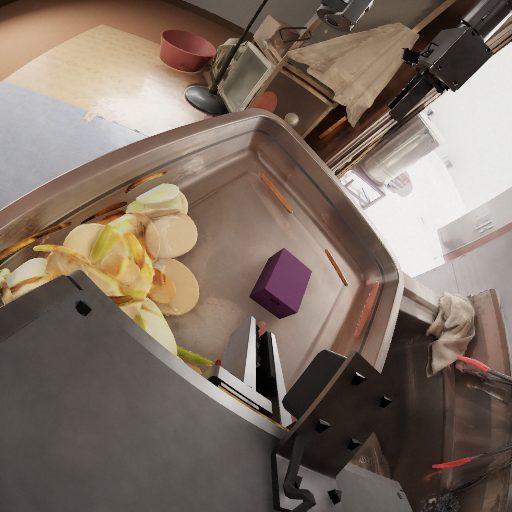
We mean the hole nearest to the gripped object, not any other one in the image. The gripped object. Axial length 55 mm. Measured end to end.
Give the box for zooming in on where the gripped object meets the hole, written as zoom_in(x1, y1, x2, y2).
zoom_in(230, 260, 330, 360)
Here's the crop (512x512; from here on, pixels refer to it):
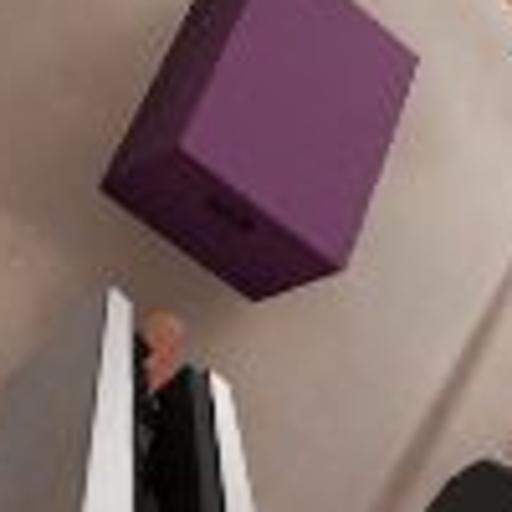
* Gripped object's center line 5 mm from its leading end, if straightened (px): [159, 346]
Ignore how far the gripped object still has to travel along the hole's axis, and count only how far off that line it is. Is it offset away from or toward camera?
Toward
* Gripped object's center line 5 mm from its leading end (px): [157, 345]
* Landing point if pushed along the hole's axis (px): [226, 193]
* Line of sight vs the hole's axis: 59°
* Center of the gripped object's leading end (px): [172, 316]
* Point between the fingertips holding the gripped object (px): [113, 388]
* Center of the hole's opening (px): [228, 213]
